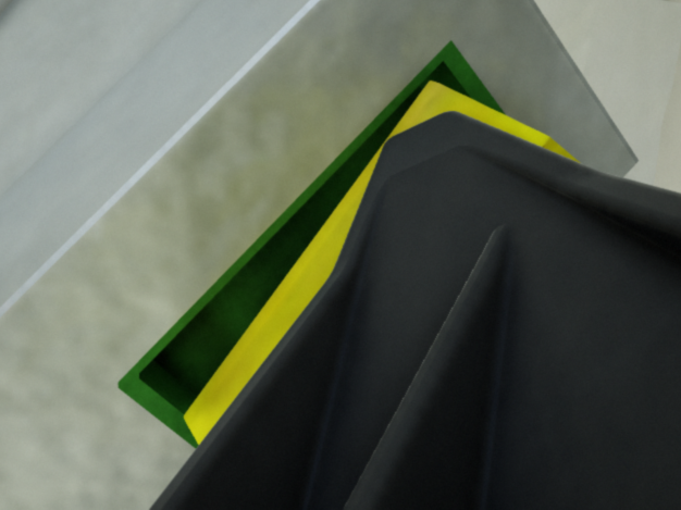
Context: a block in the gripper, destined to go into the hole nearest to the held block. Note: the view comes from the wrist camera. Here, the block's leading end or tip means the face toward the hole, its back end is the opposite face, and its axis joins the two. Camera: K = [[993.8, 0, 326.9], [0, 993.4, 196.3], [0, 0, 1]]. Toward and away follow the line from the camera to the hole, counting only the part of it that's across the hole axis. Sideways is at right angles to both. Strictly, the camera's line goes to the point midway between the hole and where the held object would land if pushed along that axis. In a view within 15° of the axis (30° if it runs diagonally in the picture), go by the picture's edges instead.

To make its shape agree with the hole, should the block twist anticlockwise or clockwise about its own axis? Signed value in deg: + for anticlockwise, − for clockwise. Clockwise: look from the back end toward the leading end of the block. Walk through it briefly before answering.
Across its leading end, its midline runs from [253, 458] to [490, 137]
Matched to the hole, that would run from [233, 444] to [507, 155]
So it's rolled about 9° anticlockwise
Final answer: -9

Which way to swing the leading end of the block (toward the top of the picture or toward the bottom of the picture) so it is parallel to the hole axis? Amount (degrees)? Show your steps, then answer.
Leading end at [373, 297]
10 mm back along its center line: [403, 322]
If it were straight, that would be at [404, 323]
The difference has a component of 1.1 px toward the top of the picture
At about 6.89 px/mm, that's 1.1 / 6.89 = 0.2 mm
Its back end leans asin(0.2 / 10) = 1° that way, so its leading end points toward the bottom of the picture
Final answer: 1° up

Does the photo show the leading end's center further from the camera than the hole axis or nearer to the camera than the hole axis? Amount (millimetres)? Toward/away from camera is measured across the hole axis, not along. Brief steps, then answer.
Leading end at [373, 297], hole at [357, 283]
Gap along the axis ≈ 2.6 mm
Pushed straight in, it lands at [365, 291]
Its miss has a component of 10.7 px further from the camera
Scale that way ≈ 5.27 px/mm
Offset = 10.7 / 5.27 = 2.0 mm
Final answer: 2.0 mm further

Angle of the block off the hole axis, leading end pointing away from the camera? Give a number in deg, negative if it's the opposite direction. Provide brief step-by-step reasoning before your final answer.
If it were straight, the block would be seen about 36° from end-on
It's seen about 35° from end-on
Its back end leans 36 - 35 = 1° nearer to the camera, so its leading end points further from the camera
Final answer: 1

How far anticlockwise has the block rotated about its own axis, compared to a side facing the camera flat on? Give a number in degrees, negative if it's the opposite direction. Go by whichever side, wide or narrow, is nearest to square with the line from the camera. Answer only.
3
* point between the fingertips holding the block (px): [486, 191]
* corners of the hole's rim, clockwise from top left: [443, 60], [550, 204], [278, 490], [134, 374]
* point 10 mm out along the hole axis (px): [387, 308]
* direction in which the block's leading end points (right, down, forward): [-0.41, -0.27, 0.87]
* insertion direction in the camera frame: [-0.41, -0.30, 0.86]
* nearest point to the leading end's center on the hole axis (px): [365, 289]
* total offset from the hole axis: 2.0 mm
